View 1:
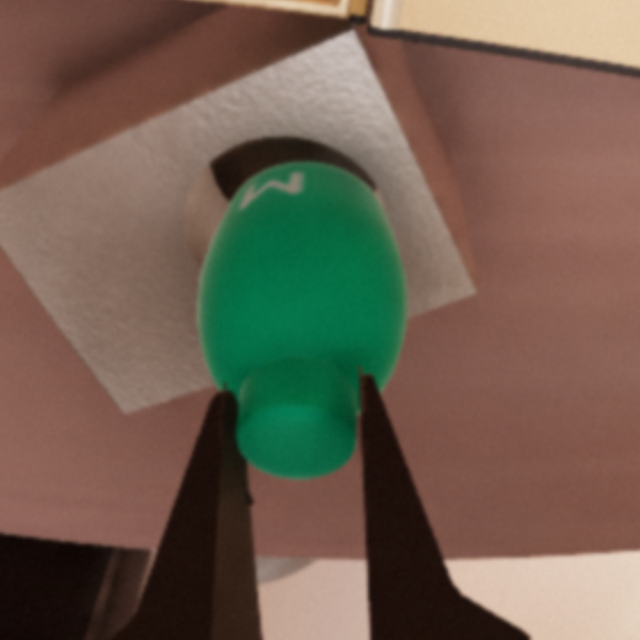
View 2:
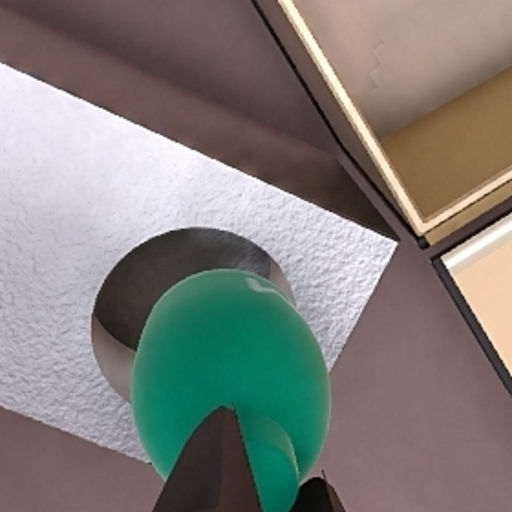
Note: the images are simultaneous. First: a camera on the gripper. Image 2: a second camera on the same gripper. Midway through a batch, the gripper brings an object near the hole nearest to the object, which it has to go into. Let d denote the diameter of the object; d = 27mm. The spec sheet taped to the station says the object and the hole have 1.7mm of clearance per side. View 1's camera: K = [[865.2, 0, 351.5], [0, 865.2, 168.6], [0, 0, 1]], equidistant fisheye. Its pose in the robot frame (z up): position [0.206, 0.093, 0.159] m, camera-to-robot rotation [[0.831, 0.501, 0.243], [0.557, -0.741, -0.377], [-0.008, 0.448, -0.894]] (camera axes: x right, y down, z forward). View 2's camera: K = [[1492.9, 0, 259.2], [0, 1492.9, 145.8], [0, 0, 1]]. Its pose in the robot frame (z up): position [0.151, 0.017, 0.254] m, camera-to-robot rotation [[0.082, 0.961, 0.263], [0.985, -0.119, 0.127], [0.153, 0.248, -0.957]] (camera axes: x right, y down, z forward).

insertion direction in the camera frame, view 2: [-0.15, -0.25, 0.96]
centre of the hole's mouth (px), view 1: [285, 230]
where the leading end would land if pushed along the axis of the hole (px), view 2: [220, 332]
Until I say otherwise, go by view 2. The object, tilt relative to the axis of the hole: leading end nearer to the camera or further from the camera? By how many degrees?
3.2° nearer
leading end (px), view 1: [306, 225]
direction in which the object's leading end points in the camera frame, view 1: [-0.01, -0.53, 0.85]
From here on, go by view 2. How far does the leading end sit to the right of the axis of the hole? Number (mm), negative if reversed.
3.3
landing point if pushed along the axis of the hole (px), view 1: [307, 217]
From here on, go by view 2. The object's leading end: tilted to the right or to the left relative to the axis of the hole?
right
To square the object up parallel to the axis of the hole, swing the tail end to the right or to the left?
right
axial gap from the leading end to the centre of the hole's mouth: 2.3 mm
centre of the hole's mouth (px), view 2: [195, 326]
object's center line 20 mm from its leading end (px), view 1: [301, 318]
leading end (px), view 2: [222, 338]
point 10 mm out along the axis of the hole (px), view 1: [279, 266]
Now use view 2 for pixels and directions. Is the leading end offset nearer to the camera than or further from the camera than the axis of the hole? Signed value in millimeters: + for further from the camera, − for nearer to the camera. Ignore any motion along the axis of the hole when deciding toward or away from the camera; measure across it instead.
2.2
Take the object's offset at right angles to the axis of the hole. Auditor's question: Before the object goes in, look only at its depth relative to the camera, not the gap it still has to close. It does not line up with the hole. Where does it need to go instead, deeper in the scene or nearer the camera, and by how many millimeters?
Nearer the camera, 2.2 mm
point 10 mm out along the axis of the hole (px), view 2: [202, 352]
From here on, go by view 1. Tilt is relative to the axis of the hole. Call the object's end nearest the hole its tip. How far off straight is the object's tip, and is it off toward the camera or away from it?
5.2°, toward the camera
